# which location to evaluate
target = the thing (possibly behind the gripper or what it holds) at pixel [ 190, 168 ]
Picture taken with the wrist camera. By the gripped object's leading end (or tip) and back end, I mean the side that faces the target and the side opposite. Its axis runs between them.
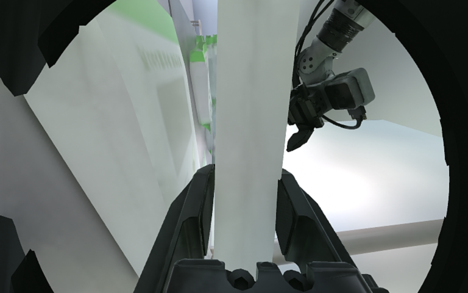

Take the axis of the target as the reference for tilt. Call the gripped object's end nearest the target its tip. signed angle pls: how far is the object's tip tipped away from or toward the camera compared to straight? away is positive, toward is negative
+3.7°
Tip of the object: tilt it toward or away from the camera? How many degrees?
Toward, 3.7°
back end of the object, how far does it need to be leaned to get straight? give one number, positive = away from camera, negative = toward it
+3.7°
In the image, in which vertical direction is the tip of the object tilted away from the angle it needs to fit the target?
Up
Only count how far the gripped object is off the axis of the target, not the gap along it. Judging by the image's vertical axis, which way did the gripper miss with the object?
Up
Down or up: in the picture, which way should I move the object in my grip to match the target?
down
